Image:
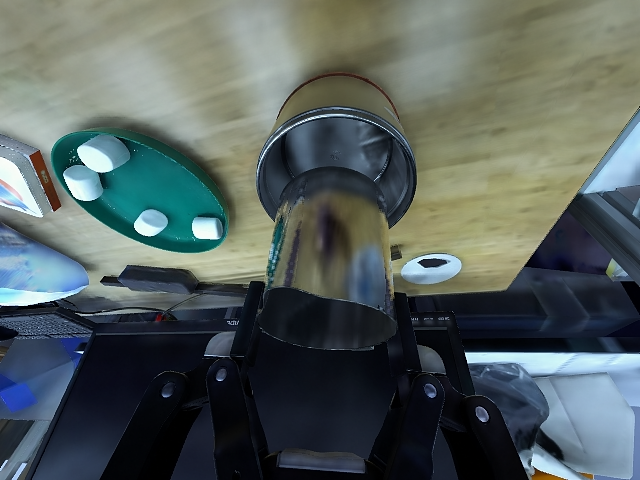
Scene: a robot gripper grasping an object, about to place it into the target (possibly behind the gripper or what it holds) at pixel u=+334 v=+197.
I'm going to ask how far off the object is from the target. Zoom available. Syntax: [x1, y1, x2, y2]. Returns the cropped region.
[130, 30, 470, 370]
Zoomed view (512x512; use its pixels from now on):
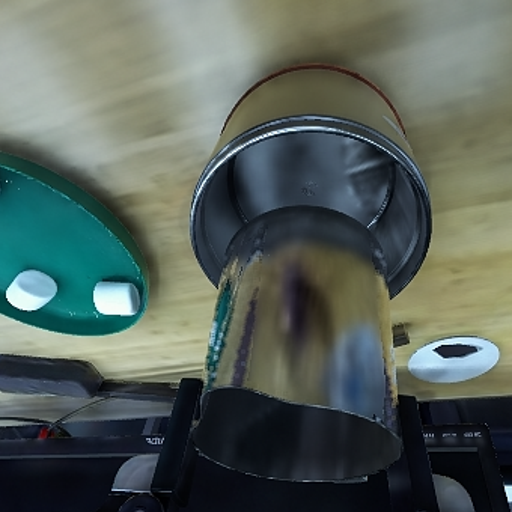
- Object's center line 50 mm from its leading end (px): [299, 361]
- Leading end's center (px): [303, 276]

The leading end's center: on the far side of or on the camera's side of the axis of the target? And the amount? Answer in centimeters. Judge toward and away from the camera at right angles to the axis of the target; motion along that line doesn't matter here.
Far side, 1.09 cm

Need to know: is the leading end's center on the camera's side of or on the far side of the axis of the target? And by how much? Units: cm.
Far side, 1.09 cm
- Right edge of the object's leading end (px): [384, 279]

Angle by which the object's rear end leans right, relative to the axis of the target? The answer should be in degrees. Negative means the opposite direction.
0

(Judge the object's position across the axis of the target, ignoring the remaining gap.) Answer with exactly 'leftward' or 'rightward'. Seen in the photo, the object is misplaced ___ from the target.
leftward

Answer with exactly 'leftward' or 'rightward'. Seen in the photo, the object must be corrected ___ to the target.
rightward
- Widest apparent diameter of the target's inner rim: 233 px
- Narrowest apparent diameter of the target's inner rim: 190 px

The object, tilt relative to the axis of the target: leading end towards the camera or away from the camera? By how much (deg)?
Away, 1 deg
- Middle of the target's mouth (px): [307, 252]
